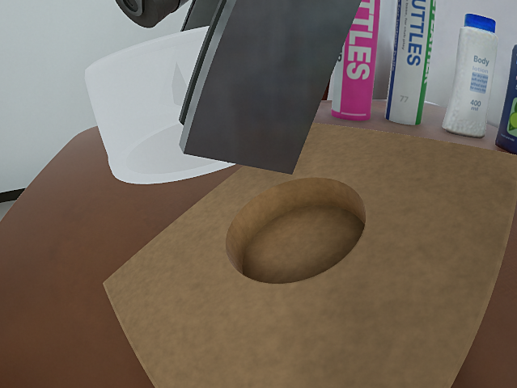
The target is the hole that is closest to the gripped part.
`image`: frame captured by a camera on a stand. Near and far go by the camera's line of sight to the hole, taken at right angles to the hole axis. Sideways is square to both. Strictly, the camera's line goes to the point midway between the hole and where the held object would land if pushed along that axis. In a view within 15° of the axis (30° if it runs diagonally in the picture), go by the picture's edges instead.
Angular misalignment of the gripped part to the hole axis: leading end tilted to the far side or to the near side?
near side

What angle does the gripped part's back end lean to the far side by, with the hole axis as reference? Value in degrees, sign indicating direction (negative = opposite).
+2

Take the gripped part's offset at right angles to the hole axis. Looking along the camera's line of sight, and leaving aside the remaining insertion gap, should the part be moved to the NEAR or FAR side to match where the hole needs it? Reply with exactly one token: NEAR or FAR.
FAR

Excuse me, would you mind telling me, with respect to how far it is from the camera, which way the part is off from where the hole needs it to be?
Too near the camera

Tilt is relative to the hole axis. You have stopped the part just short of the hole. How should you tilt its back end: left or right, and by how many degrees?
Left, 10°

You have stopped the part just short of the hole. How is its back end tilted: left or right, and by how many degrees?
Right, 10°

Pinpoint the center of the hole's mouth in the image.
[292, 222]

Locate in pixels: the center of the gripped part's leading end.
[201, 134]

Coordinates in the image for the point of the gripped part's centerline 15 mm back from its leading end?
[185, 64]

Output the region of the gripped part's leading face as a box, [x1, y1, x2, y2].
[111, 106, 296, 184]

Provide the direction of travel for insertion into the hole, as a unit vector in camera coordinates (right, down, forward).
[0.26, 0.79, 0.55]

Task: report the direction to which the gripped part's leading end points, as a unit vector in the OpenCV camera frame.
[0.11, 0.87, 0.48]

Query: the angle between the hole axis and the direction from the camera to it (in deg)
49 deg

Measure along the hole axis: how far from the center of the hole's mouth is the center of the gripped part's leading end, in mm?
34 mm

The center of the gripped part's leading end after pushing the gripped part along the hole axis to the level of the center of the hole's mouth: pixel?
[257, 244]

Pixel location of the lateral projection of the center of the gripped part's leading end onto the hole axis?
[248, 110]
